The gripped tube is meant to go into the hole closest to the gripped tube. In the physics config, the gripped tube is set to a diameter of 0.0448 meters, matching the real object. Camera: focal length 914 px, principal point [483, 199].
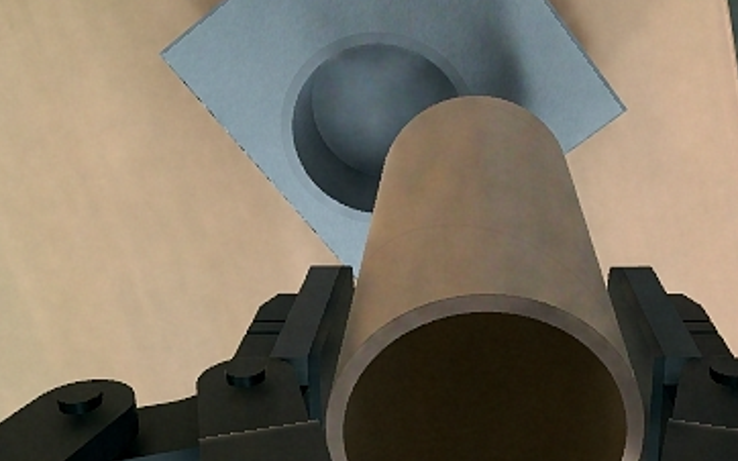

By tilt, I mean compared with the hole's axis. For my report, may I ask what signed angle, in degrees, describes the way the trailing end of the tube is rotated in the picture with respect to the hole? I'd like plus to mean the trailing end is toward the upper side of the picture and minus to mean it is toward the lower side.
-3.6°
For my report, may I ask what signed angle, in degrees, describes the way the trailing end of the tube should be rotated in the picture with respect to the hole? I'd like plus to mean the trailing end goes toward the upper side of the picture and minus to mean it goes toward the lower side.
+3.6°
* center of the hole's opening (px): [379, 131]
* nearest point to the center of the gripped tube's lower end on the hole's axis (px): [369, 160]
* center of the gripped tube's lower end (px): [475, 186]
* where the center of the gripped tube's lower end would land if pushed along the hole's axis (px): [474, 154]
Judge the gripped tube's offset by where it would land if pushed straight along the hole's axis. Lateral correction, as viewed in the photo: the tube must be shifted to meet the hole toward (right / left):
Left
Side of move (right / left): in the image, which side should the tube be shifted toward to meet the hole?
Left
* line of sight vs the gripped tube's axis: 21.0°
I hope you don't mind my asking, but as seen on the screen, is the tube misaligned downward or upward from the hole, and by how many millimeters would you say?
Downward, 6.5 mm
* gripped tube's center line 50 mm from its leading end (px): [479, 281]
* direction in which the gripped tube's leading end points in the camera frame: [-0.02, -0.37, 0.93]
